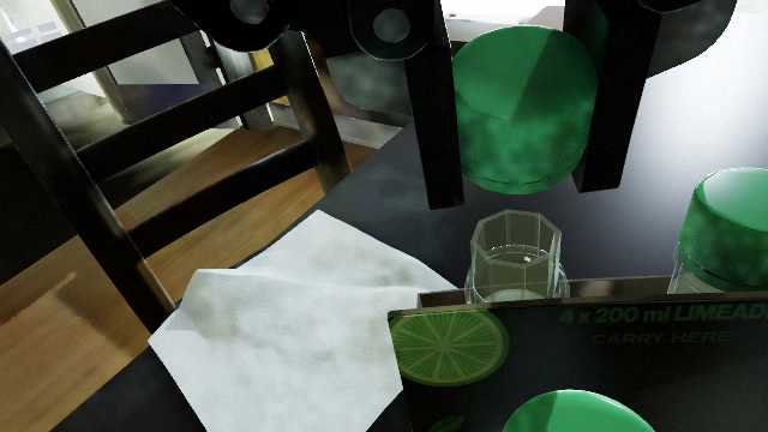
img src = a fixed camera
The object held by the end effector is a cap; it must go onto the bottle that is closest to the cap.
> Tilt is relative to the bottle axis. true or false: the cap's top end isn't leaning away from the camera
true
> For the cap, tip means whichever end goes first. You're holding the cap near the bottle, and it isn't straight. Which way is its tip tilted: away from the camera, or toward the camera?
away
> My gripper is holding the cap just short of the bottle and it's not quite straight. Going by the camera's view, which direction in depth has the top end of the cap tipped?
Toward the camera
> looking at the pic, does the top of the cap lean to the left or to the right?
right
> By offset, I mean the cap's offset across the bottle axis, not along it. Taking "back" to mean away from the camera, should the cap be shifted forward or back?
back
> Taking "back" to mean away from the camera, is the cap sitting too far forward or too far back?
too far forward
